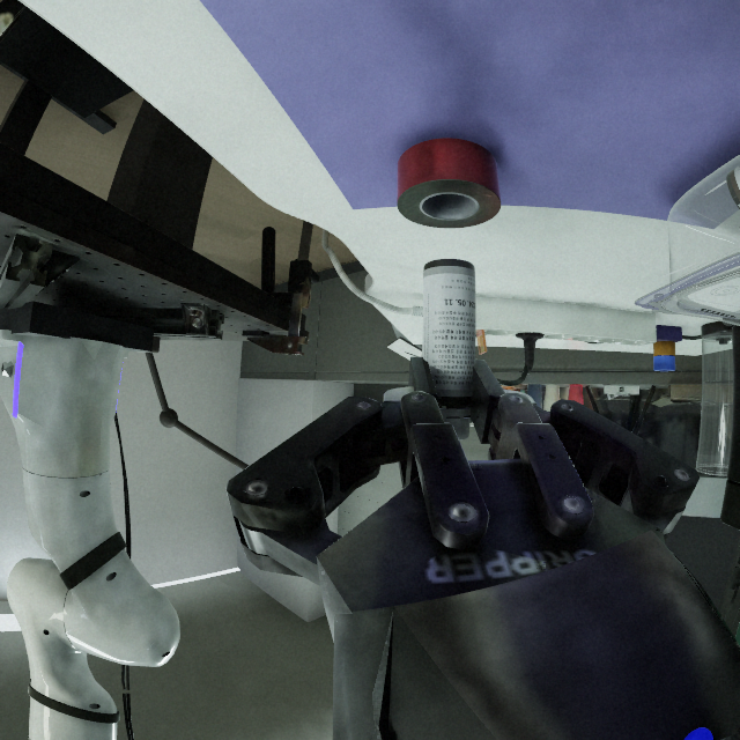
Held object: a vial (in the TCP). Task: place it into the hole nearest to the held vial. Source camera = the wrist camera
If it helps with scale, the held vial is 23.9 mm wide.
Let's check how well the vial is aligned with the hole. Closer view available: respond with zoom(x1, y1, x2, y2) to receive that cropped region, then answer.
zoom(250, 90, 590, 430)
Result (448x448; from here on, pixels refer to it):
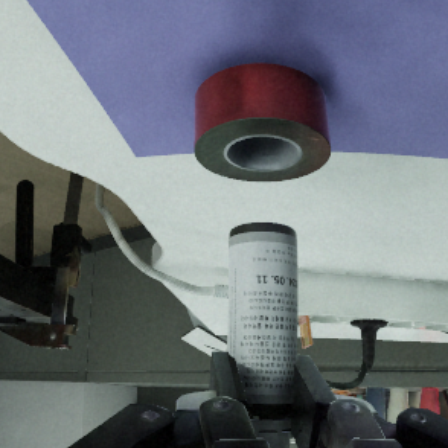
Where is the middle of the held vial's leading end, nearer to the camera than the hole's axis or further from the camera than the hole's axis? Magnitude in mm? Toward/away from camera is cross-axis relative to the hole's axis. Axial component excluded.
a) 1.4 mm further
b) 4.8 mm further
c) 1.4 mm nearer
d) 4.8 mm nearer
d
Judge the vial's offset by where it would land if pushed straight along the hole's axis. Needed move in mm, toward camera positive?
-4.8 mm
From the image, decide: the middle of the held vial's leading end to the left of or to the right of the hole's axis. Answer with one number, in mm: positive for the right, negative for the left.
-0.4
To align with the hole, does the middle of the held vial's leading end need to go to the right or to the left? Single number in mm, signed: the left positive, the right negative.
-0.4
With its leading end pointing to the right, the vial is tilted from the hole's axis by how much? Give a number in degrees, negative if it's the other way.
0
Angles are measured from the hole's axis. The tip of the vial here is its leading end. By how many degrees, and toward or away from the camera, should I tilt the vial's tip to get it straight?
4 degrees, away from the camera.
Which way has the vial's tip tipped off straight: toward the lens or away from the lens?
Toward the lens, by 4°.
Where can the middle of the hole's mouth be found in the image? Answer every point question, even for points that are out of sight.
(263, 154)
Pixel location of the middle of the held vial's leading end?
(263, 230)
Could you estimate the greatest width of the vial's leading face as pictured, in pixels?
67 px
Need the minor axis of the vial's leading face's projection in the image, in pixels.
18 px
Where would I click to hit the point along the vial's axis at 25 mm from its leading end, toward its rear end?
(263, 301)
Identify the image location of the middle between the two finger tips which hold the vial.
(258, 380)
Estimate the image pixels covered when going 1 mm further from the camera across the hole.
1.2
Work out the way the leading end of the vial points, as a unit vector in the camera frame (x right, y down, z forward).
[0.03, -1.00, -0.01]
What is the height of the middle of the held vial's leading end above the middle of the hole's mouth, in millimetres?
32.7 mm
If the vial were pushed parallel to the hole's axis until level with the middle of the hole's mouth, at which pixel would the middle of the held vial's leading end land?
(261, 148)
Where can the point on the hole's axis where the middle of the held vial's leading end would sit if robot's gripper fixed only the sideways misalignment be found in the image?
(264, 234)
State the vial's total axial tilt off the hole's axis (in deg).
4°
